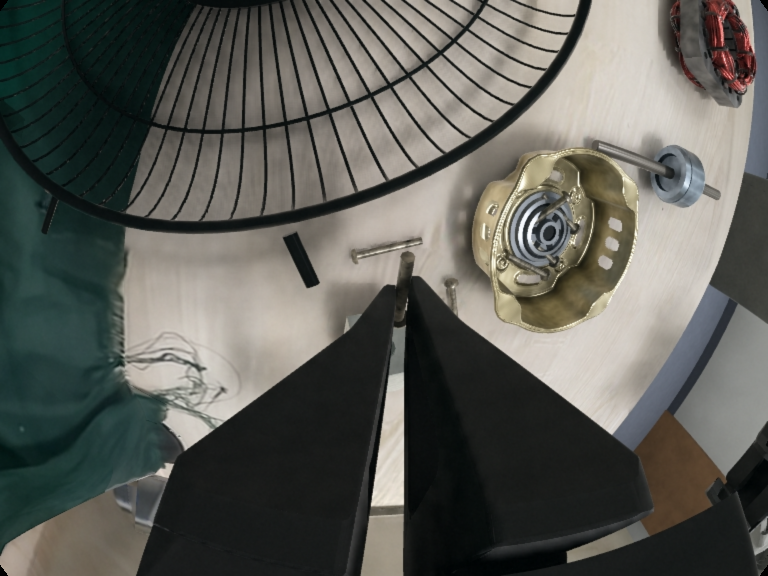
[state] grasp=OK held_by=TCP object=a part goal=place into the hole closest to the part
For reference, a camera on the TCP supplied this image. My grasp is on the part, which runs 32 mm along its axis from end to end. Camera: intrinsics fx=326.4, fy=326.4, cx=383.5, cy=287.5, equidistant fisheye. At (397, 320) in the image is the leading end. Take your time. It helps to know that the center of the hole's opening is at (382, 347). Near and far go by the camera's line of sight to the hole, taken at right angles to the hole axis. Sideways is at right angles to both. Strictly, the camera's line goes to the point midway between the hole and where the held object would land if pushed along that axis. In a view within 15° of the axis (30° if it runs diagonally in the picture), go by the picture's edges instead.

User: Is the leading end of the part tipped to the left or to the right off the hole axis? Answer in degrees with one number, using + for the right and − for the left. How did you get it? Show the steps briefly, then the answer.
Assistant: Leading end at (397, 320)
30 mm back along its center line: (406, 263)
If it were straight, that would be at (422, 268)
The difference has a component of 16.7 px to the left
At about 3.99 px/mm, that's 16.7 / 3.99 = 4.2 mm
Its rear end leans asin(4.2 / 30) = 8° that way, so its leading end points to the right
So: +8

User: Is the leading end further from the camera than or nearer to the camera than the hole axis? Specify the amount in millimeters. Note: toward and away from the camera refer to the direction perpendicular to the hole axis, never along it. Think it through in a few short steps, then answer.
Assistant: Leading end at (397, 320), hole at (382, 347)
Gap along the axis ≈ 31.9 mm
Pushed straight in, it lands at (380, 354)
Its miss has a component of 6.8 px nearer to the camera
Scale that way ≈ 2.21 px/mm
Offset = 6.8 / 2.21 = 3.1 mm
So: 3.1 mm nearer

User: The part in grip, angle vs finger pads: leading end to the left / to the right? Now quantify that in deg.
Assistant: 1 deg left

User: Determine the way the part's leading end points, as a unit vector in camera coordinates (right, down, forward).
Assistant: [-0.05, 0.57, 0.82]

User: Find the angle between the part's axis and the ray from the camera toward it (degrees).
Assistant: 29

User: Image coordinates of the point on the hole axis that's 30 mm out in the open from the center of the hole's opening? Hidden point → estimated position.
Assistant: (398, 315)
